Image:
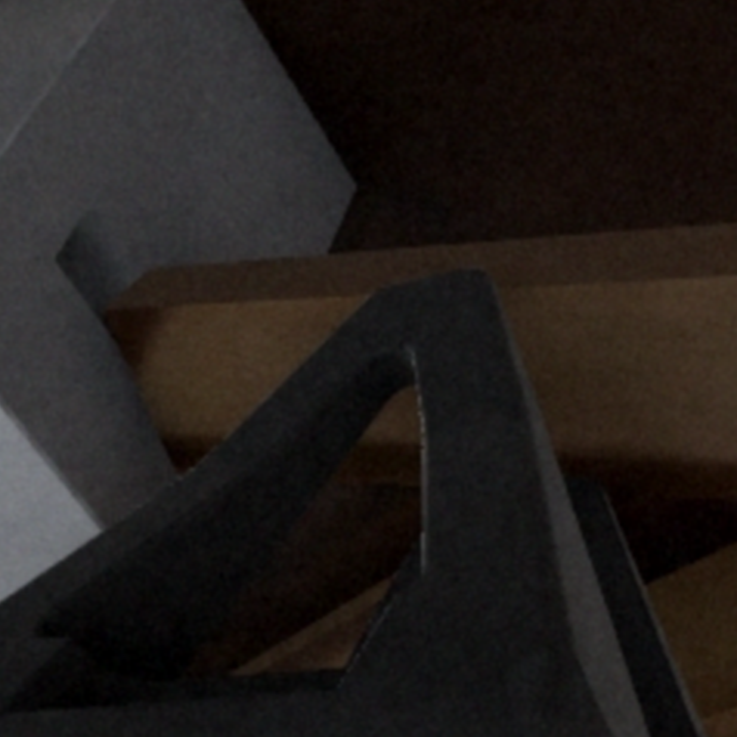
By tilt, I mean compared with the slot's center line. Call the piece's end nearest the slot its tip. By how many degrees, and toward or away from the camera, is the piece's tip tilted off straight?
5.2 degrees, away from the camera.
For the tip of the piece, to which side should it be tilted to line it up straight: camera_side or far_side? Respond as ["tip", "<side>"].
["tip", "camera_side"]
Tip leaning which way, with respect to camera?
Away from the camera.
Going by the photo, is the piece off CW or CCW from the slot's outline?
It's off 14.2° CW.
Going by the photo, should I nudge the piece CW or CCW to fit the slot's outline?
Nudge it 14.2° CCW.
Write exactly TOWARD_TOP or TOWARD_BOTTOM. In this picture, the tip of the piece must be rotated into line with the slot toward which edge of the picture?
TOWARD_BOTTOM
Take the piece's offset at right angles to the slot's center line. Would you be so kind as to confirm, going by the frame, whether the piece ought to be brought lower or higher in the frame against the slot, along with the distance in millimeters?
Higher, 10.9 mm
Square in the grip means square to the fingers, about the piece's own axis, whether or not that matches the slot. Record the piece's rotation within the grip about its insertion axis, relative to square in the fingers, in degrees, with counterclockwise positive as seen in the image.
-12.5°
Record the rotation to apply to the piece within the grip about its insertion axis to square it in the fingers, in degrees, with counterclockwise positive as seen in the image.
+12.5°
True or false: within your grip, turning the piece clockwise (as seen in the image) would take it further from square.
True
